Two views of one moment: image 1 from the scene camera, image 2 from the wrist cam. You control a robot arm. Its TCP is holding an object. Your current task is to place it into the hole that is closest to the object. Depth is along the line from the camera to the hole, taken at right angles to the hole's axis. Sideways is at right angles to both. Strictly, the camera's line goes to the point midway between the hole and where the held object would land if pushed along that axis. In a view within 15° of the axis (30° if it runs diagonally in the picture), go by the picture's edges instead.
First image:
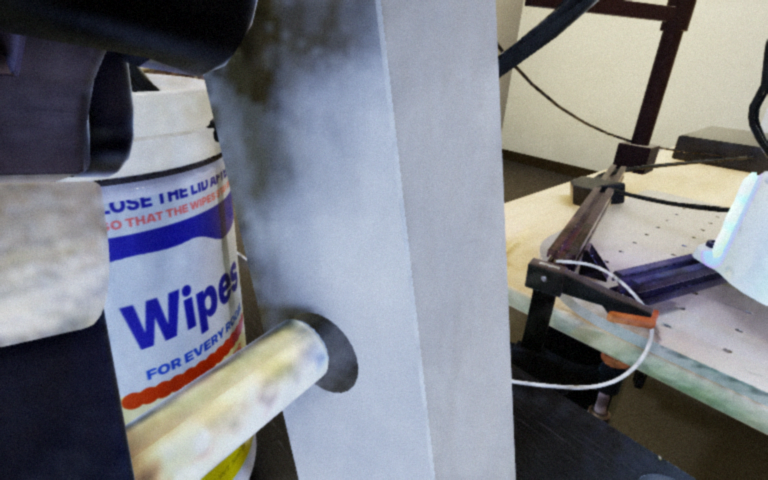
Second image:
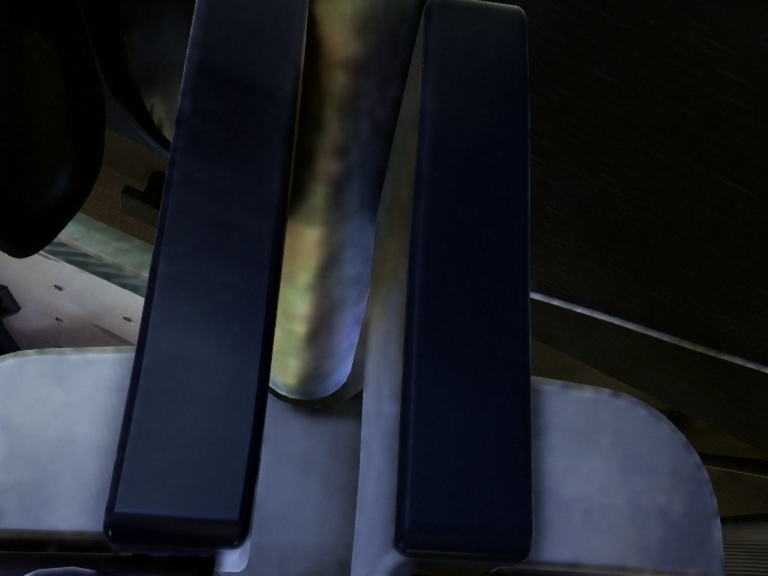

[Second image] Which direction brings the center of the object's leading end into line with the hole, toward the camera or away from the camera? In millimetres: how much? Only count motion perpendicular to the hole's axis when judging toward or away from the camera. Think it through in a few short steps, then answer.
The second image: leading end at (304, 363), hole at (314, 349)
The first image: leading end at (308, 344), hole at (321, 353)
Let g be the gap along the axis, d the offset away from the second image's camera, and s the offset to the right in the second image
s ≈ -1.4 mm
In the second image it looks -1.5 mm out along the axis: 0.49 g + 0.87 d + 0.01 s = -1.5
In the first image it looks 0.8 mm out along the axis: 0.8 g + 0.27 d + 0.54 s = 0.8
Solving: g = 3.1 mm, d = -3.5 mm
=> Away, 3.5 mm
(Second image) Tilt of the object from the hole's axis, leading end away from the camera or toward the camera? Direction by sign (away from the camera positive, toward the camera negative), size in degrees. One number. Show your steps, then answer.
If it were straight, the object would be seen about 29° from end-on
It's seen about 32° from end-on
Its tail end leans 32 - 29 = 3° away from the camera, so its leading end points toward the camera
=> -3
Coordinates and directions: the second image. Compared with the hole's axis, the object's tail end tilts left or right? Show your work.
Leading end at (304, 363)
30 mm back along its center line: (330, 190)
If it were straight, that would be at (290, 201)
The difference has a component of 41.1 px right
At about 11.18 px/mm, that's 41.1 / 11.18 = 3.7 mm
Its tail end leans asin(3.7 / 30) = 7° that way, so its leading end points left
=> Right
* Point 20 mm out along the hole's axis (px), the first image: (230, 428)
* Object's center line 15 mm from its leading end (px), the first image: (231, 401)
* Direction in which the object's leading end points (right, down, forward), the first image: [0.60, -0.37, 0.71]
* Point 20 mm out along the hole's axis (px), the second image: (308, 255)
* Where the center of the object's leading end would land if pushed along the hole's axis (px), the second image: (305, 375)
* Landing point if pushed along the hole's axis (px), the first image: (320, 335)
